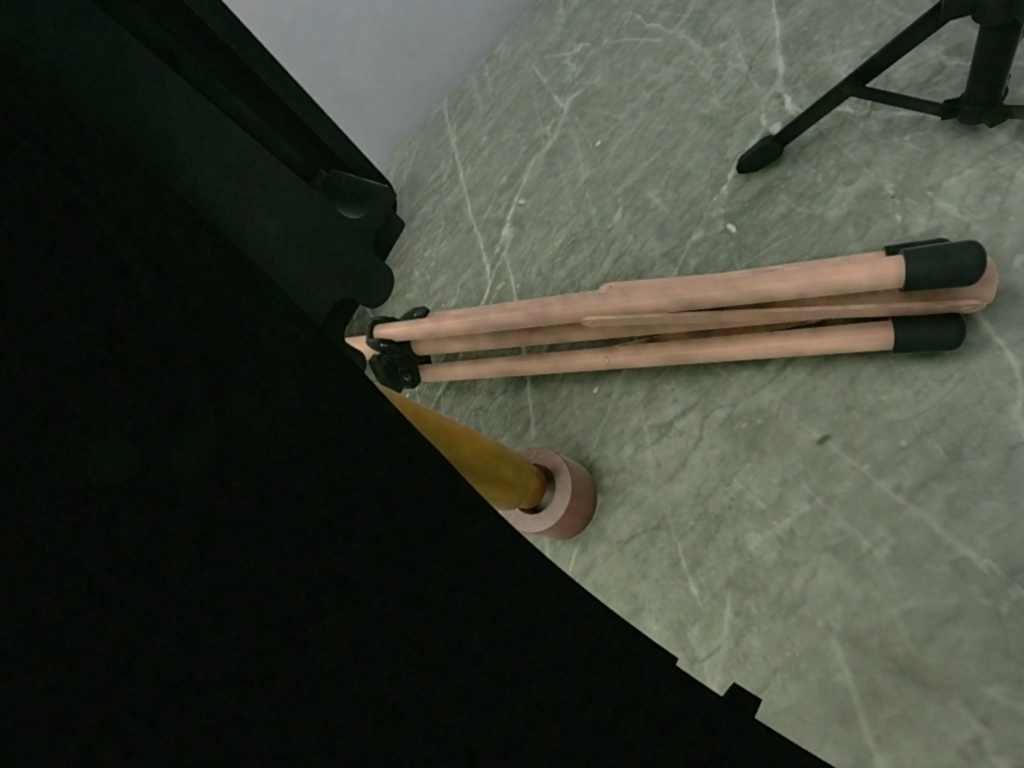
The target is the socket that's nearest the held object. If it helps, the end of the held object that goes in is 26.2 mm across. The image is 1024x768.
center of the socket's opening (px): (533, 488)
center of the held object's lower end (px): (528, 487)
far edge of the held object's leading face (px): (511, 480)
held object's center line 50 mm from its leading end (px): (476, 469)
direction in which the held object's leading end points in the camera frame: [0.51, 0.34, 0.79]
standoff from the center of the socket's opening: 2.5 mm
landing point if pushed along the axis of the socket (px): (530, 487)
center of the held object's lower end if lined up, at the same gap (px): (530, 487)
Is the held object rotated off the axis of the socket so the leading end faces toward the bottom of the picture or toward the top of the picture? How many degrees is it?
up, 1°
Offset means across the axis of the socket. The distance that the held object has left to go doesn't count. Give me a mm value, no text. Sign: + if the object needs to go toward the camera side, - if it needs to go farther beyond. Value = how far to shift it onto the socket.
1.7
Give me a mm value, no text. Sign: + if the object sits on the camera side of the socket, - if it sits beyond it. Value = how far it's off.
-1.7
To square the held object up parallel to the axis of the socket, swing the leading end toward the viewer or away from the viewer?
toward
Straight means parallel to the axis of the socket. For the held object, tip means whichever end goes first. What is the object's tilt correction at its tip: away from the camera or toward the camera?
The tip needs 3° toward the camera.
